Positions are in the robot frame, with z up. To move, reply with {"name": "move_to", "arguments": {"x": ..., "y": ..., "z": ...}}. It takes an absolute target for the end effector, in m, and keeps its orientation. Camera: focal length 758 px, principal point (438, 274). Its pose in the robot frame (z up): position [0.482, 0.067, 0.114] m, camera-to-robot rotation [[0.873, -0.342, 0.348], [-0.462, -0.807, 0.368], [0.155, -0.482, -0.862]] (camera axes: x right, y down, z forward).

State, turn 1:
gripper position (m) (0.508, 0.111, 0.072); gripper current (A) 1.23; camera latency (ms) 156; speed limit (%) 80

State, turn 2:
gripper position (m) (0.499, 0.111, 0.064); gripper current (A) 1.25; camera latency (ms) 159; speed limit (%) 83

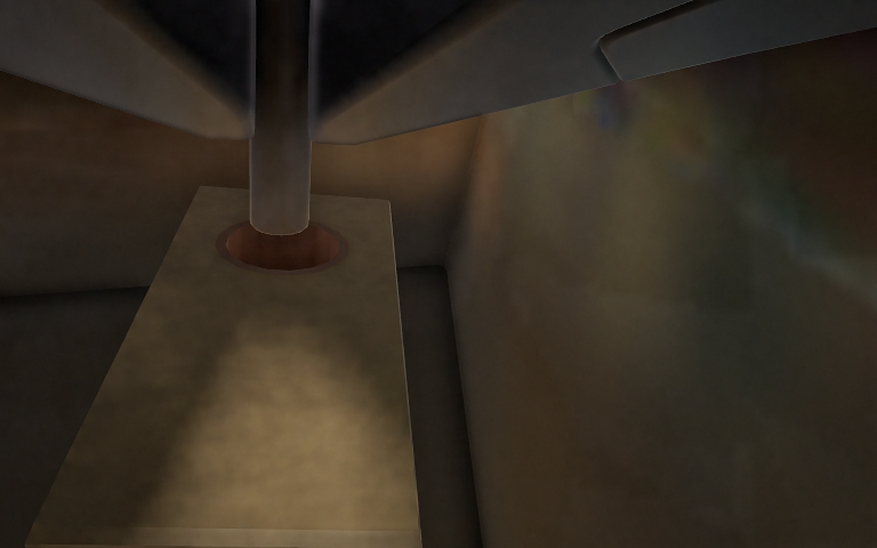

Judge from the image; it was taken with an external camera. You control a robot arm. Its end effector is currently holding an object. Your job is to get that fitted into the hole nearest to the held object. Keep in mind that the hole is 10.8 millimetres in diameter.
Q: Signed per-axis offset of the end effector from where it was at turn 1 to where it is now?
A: (-0.009, 0.000, -0.008)
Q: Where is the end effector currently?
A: (0.499, 0.111, 0.064)
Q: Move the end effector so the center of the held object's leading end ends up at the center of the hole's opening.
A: {"name": "move_to", "arguments": {"x": 0.499, "y": 0.110, "z": 0.062}}
